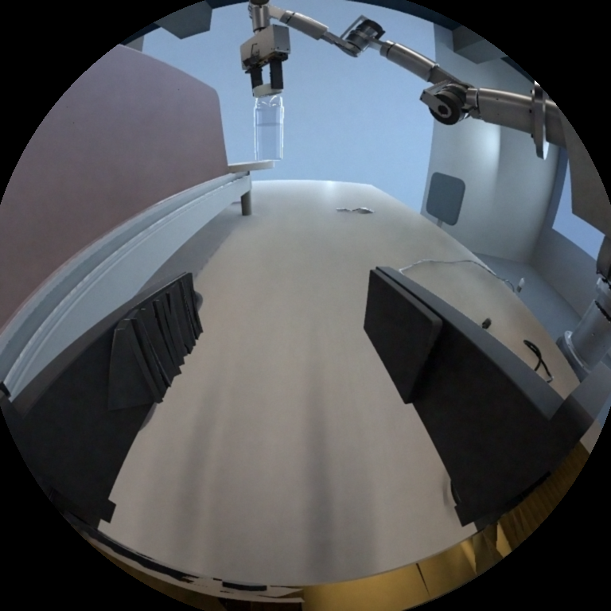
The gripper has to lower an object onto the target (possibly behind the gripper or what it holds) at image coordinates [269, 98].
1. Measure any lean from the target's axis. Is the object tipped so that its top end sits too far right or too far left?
left
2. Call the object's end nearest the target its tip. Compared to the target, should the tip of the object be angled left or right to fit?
Left.
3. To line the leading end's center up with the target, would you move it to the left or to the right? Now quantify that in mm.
Hard to tell from this view: probably between 5.0 mm left and 6.0 mm right. A closer look or another angle would help.
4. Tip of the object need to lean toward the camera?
Yes
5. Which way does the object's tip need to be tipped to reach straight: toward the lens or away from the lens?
Toward the lens, by 8.7°.
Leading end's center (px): [269, 94]
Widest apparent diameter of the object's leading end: 29 px
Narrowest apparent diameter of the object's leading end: 3 px
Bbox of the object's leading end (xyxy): [254, 91, 283, 98]
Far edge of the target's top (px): [269, 101]
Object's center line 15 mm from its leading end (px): [267, 89]
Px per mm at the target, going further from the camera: 0.1
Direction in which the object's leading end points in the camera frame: [0.17, 0.64, 0.75]
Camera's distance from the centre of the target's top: 61.5 cm
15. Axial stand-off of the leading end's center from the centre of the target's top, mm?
Hard to tell at this size: probably 0 to 48 mm. A closer look would help.
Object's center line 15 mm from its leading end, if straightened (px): [269, 89]
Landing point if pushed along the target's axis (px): [268, 98]
